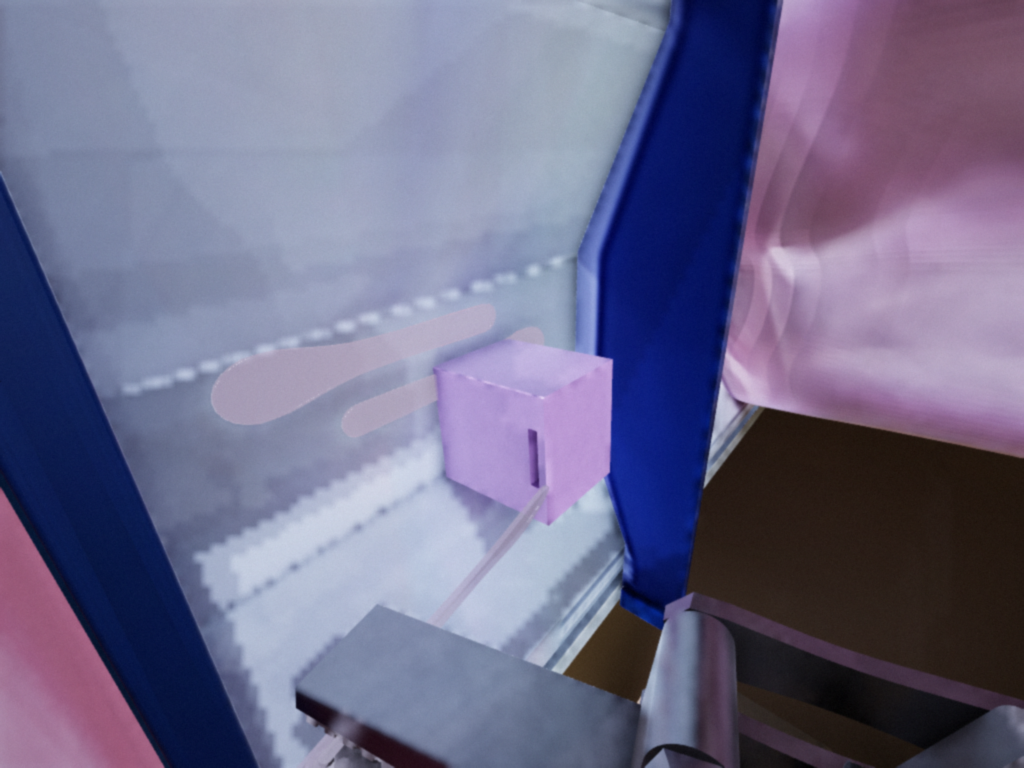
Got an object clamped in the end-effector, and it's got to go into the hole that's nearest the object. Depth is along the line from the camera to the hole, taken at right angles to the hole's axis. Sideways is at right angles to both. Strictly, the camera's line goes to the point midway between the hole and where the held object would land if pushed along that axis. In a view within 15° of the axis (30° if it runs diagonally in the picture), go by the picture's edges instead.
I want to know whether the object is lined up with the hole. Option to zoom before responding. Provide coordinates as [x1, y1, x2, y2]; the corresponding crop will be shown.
[360, 380, 660, 680]
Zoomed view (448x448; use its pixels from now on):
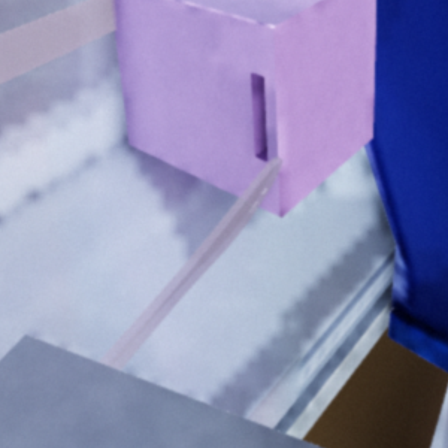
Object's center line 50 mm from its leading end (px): [178, 286]

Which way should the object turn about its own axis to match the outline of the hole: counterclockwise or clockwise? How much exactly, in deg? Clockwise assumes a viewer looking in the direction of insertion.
Counterclockwise, 22.2°
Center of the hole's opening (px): [259, 118]
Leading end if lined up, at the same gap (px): [258, 118]

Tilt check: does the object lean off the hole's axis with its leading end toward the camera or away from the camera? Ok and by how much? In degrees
Away, 16.4°

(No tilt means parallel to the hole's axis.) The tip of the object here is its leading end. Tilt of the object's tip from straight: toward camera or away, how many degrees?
Away, 16.4°
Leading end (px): [274, 174]
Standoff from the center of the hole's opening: 0.5 mm
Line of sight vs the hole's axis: 48.6°
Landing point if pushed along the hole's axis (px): [275, 173]
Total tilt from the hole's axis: 17.2°
